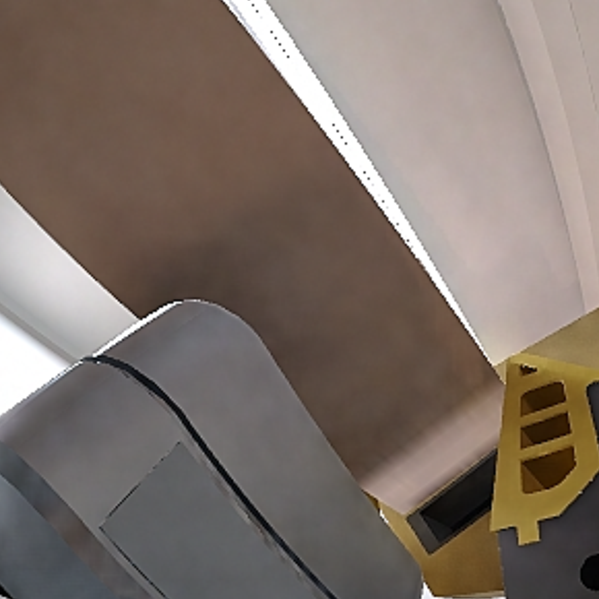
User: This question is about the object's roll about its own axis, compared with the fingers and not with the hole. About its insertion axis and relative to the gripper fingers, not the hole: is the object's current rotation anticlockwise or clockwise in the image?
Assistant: anticlockwise
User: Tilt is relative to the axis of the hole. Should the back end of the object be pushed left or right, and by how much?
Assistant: Right, 7°
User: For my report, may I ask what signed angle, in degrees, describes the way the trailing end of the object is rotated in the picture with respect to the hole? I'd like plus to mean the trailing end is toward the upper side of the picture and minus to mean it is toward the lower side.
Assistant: +9°
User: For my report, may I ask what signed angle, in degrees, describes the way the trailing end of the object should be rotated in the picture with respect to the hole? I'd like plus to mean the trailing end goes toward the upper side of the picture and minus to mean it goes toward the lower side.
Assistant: -9°
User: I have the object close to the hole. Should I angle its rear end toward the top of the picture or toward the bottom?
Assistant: Bottom
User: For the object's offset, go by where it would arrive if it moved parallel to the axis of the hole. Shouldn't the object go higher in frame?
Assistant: No
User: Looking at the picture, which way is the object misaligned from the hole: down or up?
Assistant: Up
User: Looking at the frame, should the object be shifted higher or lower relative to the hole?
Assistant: Lower
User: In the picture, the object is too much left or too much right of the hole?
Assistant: Too much left
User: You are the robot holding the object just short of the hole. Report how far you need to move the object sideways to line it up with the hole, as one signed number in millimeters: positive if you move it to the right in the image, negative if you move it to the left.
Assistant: +4 mm
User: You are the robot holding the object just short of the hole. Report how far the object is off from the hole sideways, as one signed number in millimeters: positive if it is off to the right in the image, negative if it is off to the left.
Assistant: -4 mm
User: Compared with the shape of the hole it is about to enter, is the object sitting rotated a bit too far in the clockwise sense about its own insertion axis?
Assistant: Yes
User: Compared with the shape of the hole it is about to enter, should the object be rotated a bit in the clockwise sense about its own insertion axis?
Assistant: No
